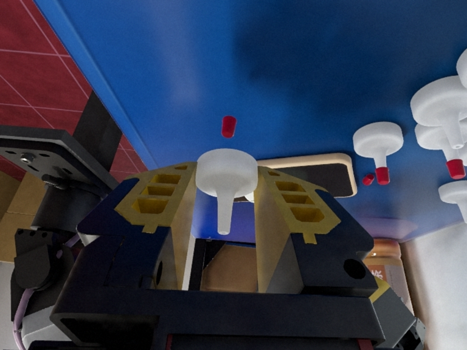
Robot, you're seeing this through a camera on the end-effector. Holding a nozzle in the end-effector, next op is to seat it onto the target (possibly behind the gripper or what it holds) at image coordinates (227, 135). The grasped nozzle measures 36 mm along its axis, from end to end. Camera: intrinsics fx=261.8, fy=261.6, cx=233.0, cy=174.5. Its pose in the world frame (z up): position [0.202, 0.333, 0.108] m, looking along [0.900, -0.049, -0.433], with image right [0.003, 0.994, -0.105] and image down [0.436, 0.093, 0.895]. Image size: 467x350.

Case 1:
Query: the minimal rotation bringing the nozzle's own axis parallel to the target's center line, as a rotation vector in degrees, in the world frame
[4, 5, 0]
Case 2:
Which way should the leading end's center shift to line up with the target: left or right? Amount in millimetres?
left, 2.1 mm
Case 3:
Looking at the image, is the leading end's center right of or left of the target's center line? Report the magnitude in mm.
right, 2.1 mm
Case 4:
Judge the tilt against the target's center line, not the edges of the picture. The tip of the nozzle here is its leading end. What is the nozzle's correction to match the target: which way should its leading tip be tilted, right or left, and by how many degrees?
Right, 4 degrees
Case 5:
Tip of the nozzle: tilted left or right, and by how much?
Left by 4°
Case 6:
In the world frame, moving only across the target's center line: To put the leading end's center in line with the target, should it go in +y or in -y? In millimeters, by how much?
-y, 2.3 mm
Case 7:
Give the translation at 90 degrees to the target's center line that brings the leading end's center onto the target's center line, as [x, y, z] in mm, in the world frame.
[1.8, -2.3, 0.0]
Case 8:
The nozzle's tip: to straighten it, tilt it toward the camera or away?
Toward, by 5°.
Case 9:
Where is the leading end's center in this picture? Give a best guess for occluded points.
[227, 166]
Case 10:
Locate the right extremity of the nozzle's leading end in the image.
[257, 168]
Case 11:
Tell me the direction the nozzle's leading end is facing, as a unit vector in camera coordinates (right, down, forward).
[0.03, -0.86, 0.51]
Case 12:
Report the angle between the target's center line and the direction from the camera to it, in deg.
56 degrees
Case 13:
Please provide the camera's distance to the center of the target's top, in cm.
15.0 cm
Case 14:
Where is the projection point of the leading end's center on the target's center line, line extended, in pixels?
[223, 167]
